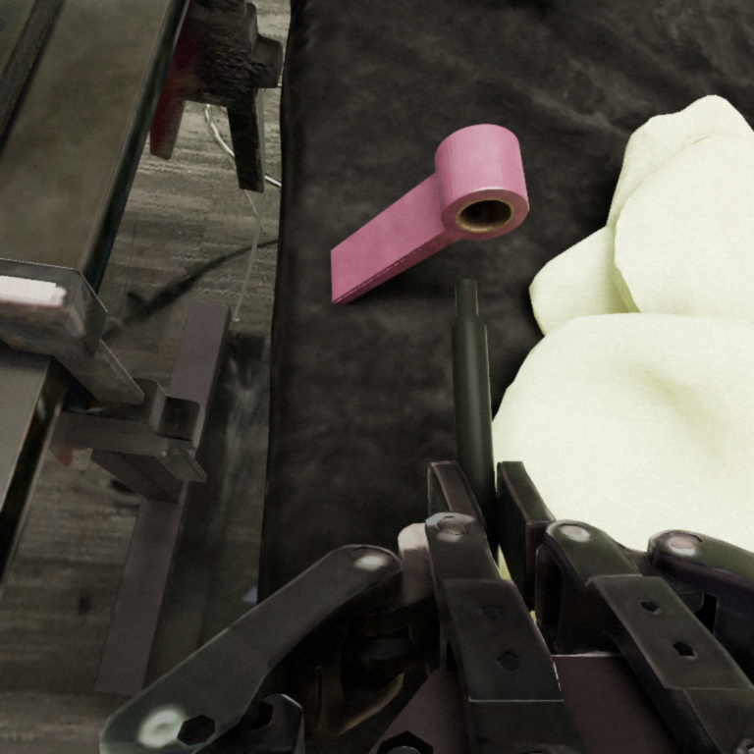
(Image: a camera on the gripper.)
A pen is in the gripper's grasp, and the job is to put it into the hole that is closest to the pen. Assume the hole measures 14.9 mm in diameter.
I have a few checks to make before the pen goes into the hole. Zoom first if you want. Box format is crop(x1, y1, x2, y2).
crop(290, 140, 580, 430)
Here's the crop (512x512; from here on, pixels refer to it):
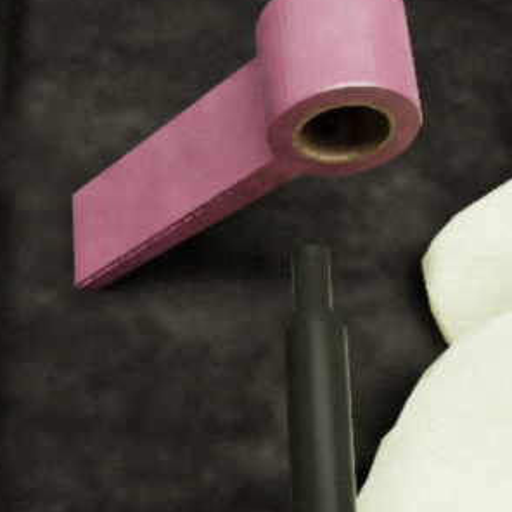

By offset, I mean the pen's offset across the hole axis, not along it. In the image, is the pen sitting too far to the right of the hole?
No

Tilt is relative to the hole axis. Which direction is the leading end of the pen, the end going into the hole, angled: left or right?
right

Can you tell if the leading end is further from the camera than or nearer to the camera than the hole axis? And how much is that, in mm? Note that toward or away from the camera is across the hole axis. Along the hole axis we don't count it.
further, 4.3 mm

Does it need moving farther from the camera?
No.

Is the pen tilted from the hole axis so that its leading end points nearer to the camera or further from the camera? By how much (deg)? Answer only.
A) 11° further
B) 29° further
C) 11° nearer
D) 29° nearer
C

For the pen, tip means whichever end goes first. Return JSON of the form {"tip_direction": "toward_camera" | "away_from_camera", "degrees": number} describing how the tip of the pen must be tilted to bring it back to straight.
{"tip_direction": "away_from_camera", "degrees": 11}
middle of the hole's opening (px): (343, 133)
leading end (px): (309, 250)
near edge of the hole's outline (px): (341, 106)
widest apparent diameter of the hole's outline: 94 px
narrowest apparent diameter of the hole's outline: 53 px
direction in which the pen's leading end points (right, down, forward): [-0.03, -0.99, 0.16]
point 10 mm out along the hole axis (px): (351, 187)
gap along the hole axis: 17.8 mm
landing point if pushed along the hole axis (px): (298, 156)
